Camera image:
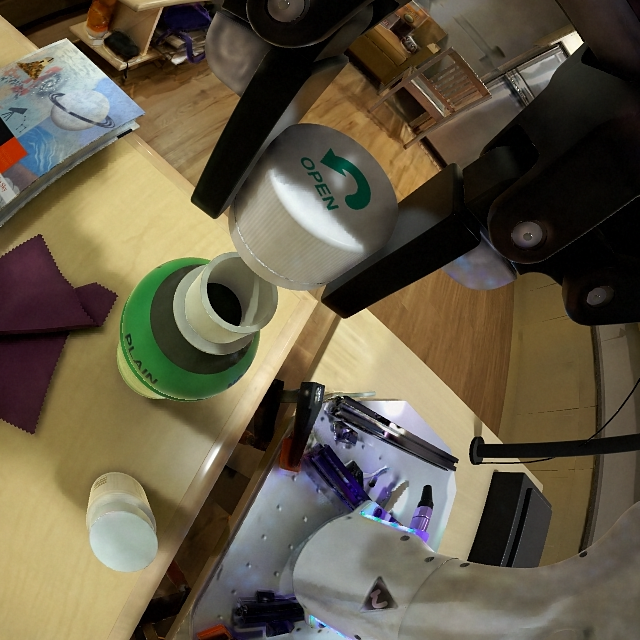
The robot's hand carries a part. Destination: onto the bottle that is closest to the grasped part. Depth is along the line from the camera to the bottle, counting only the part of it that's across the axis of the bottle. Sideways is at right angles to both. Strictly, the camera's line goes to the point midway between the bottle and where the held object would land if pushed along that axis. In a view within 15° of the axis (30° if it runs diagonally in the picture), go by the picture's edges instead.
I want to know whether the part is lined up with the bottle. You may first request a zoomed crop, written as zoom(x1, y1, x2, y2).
zoom(150, 130, 410, 390)
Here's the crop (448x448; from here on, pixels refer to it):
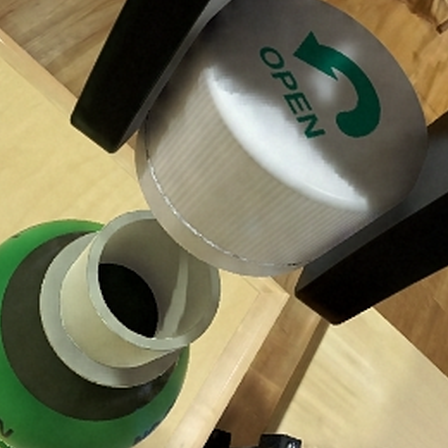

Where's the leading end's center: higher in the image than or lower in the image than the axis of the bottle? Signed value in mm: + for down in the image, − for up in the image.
-4.8

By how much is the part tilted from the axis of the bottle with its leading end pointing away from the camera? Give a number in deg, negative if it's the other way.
+3

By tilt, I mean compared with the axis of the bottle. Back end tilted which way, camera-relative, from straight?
Toward the camera.

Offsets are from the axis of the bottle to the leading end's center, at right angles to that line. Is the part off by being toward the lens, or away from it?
Away from the lens, 5.7 mm.

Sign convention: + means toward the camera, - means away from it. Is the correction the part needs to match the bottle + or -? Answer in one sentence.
The correction is +.

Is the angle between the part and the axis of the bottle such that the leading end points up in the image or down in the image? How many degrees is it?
4 deg down

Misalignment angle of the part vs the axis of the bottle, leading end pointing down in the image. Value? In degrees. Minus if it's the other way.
+4

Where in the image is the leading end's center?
(243, 170)

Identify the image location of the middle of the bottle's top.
(157, 277)

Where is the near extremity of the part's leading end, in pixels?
(163, 229)

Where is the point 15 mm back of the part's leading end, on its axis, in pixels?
(302, 111)

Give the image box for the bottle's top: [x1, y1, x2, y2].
[86, 209, 221, 351]

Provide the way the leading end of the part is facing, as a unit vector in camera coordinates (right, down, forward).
[-0.52, 0.23, 0.82]

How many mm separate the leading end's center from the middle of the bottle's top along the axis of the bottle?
26.9 mm

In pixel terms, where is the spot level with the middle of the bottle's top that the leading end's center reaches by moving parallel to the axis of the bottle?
(162, 237)

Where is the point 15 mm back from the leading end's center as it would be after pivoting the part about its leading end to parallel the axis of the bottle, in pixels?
(312, 116)

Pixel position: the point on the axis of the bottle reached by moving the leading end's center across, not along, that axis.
(239, 218)
